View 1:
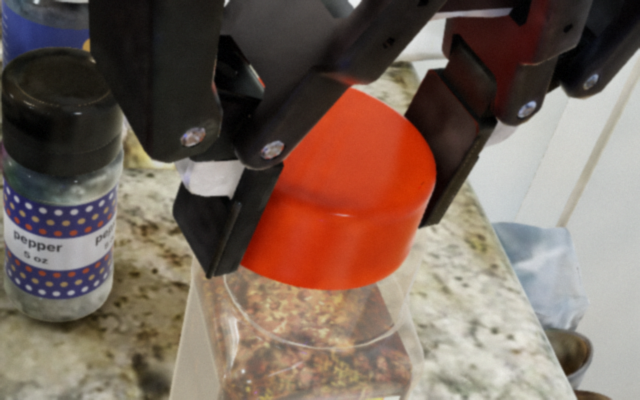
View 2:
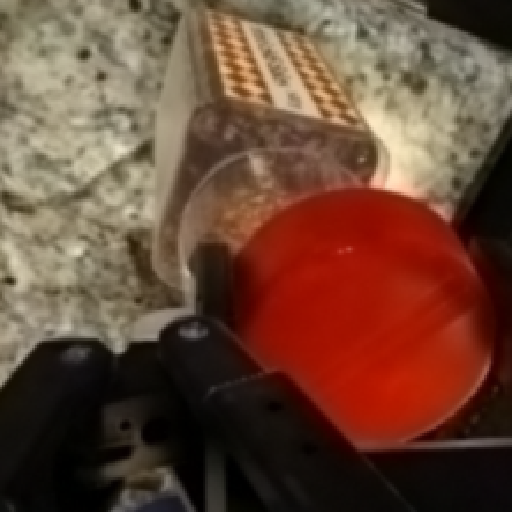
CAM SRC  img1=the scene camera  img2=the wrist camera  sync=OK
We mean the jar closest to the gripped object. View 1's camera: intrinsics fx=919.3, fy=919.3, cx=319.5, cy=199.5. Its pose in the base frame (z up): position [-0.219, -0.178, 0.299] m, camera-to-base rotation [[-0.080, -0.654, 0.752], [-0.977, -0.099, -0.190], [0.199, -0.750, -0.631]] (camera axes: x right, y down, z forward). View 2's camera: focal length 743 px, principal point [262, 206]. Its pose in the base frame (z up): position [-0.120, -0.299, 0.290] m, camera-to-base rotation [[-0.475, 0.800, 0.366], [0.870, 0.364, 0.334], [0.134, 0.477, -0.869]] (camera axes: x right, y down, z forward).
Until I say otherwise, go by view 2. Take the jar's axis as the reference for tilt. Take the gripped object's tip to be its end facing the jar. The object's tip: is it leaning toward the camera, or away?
away
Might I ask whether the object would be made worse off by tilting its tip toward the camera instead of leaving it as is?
No
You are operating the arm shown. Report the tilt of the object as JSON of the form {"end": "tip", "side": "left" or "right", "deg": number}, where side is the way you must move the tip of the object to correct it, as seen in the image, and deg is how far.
{"end": "tip", "side": "left", "deg": 3}
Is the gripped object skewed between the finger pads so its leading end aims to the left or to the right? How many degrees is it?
left, 1 deg
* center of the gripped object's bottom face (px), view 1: [302, 207]
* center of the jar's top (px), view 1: [333, 218]
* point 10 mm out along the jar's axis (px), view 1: [341, 189]
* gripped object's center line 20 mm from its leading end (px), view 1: [323, 143]
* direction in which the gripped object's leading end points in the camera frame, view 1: [-0.25, 0.75, 0.61]
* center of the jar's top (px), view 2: [289, 284]
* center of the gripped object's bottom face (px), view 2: [347, 296]
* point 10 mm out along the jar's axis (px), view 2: [296, 309]
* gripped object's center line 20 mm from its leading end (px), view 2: [363, 352]
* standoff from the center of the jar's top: 8.2 mm
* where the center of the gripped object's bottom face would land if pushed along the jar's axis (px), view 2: [339, 277]
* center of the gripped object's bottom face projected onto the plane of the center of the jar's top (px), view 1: [296, 232]
